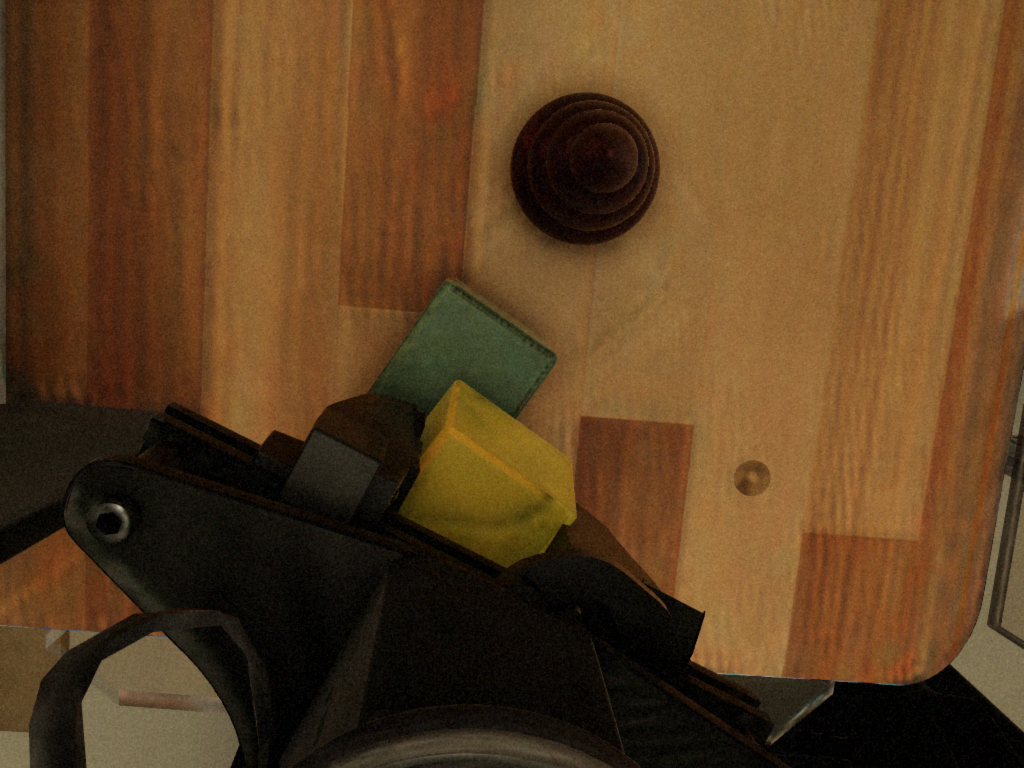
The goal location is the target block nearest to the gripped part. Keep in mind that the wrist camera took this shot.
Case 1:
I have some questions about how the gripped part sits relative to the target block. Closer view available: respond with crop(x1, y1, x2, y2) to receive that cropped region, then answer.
crop(130, 140, 700, 710)
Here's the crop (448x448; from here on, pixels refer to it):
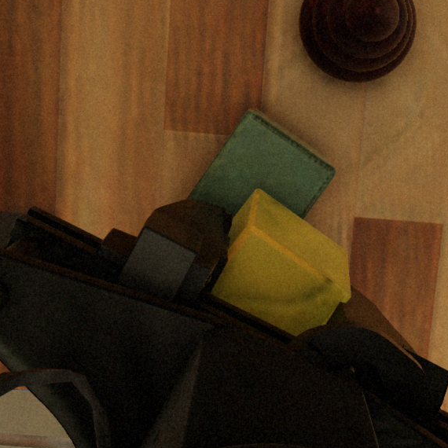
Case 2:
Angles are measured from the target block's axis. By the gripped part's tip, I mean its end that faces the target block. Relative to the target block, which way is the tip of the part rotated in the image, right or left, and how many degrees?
Right, 2 degrees
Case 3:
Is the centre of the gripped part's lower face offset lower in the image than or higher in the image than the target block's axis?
Lower
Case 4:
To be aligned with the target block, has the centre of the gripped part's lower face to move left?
Yes
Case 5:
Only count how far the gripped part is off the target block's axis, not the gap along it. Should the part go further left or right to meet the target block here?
left
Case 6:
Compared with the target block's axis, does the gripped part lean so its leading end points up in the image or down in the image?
Up
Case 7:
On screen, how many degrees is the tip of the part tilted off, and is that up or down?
8°, up
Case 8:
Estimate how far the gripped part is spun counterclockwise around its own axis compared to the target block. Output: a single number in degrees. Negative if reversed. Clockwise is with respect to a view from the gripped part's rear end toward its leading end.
-2
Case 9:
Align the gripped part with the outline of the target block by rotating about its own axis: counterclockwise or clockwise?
Counterclockwise
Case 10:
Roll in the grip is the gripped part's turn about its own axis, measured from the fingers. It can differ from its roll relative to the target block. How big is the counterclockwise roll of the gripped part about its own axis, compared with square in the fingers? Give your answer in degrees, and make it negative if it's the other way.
-8
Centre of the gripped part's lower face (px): [269, 261]
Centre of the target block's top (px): [228, 233]
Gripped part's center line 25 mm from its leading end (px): [264, 303]
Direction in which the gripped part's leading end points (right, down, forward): [0.00, -0.29, 0.96]
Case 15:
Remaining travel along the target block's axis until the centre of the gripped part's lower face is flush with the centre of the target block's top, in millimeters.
Can't tell exactly when looking along the axis: roughly 0 to 18 mm. A side view would settle it.
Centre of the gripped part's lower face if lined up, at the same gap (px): [225, 242]
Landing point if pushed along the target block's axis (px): [269, 250]
